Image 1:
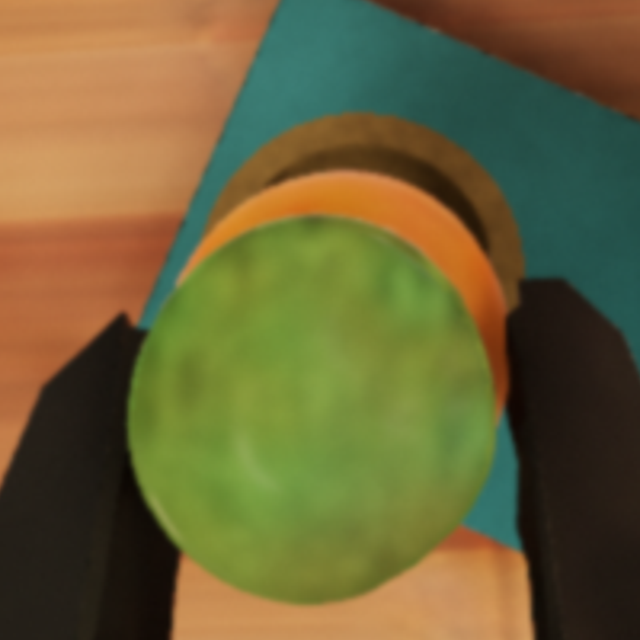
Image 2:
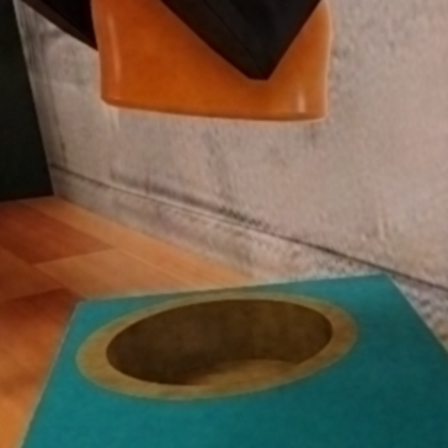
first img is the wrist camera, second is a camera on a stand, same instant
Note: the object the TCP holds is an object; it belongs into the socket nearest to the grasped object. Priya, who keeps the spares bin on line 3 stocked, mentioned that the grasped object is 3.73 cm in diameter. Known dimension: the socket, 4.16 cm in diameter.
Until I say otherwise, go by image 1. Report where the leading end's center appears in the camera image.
(347, 324)
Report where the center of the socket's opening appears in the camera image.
(360, 276)
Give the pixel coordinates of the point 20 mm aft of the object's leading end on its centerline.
(334, 357)
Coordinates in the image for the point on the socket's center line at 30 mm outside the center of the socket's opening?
(347, 329)
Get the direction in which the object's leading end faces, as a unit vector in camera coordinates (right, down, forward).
[0.07, 0.08, 0.99]
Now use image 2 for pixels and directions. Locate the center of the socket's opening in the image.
(224, 336)
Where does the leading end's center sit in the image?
(219, 111)
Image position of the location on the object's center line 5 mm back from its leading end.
(218, 80)
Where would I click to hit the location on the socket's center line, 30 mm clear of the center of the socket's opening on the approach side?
(204, 180)
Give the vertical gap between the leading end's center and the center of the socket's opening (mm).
41.7
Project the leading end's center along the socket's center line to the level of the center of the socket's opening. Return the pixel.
(245, 332)
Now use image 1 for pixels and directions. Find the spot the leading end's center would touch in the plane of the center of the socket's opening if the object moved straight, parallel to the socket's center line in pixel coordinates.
(365, 251)
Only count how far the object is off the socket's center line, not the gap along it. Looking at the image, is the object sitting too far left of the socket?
No
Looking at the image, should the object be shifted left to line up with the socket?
Yes
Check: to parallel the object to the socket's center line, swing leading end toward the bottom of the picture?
no
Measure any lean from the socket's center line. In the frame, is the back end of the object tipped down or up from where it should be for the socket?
up
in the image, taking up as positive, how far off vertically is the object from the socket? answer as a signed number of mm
+4.0 mm
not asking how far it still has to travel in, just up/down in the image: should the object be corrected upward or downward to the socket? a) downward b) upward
a
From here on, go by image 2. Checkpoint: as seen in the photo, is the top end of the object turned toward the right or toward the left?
right
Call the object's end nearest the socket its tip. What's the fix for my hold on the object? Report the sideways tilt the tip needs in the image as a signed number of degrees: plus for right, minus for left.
5°
